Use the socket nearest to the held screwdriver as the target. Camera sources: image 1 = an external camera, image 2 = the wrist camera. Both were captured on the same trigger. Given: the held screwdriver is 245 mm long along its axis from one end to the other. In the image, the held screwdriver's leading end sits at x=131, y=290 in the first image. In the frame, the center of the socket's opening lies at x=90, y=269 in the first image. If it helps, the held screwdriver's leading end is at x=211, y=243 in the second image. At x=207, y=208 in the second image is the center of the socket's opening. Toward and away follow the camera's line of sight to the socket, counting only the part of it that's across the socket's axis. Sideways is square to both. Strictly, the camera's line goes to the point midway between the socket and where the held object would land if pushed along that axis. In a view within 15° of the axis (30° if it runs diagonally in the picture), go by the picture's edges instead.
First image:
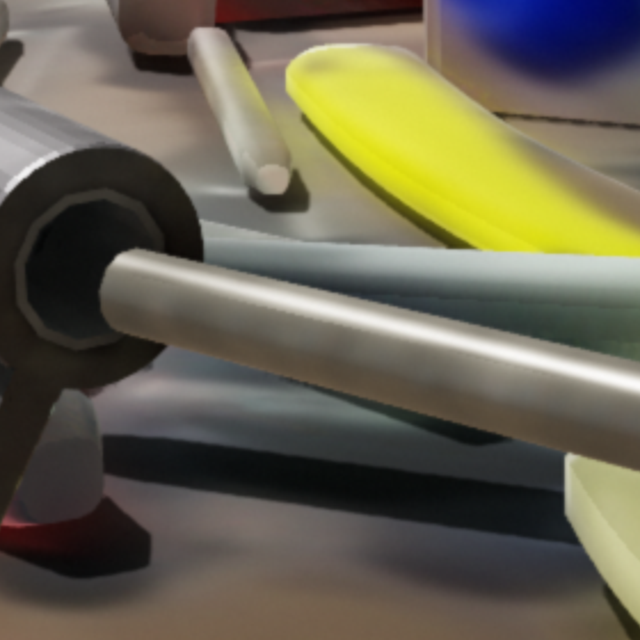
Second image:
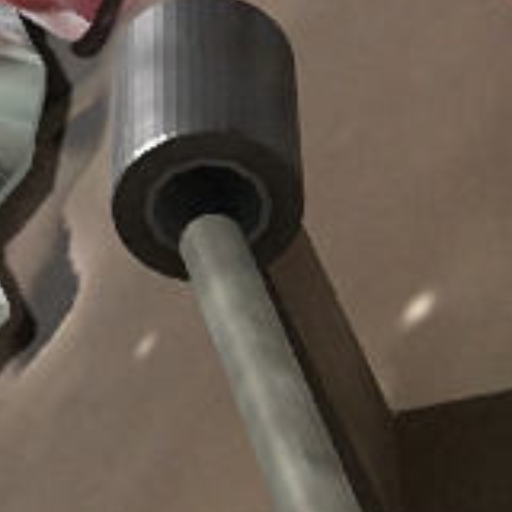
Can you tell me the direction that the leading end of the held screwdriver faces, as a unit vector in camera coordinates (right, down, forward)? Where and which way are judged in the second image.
[-0.16, -0.36, 0.92]
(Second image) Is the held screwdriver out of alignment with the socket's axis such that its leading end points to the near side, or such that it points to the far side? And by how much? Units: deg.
far side, 14°
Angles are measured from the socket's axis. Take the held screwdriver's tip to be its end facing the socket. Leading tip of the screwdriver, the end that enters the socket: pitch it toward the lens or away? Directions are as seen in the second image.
Toward the lens
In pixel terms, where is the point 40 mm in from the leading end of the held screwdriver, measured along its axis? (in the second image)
x=307, y=483
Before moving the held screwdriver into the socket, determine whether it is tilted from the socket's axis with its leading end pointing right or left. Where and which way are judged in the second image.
left
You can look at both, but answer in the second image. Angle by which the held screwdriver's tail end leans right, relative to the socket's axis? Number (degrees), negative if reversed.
+9
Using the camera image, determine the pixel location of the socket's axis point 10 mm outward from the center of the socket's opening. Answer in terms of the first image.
x=169, y=315
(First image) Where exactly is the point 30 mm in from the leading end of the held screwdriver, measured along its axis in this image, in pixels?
x=558, y=396
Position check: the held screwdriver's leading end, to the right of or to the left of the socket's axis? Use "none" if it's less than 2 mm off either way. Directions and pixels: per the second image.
none
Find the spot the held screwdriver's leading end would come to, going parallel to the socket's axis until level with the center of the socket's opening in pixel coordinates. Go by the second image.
x=210, y=207
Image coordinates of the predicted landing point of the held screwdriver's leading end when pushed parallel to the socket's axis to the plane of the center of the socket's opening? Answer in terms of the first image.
x=95, y=269
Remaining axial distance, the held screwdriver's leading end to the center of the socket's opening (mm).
4.7 mm
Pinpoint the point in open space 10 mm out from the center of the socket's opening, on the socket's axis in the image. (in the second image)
x=210, y=287
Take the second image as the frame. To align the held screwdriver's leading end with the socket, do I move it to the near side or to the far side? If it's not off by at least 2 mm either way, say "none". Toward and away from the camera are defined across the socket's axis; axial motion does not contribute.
none
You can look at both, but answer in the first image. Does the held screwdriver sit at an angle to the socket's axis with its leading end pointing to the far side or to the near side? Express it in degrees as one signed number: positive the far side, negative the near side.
-12
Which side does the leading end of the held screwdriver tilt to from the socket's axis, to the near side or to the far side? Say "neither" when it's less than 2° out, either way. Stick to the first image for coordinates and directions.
near side
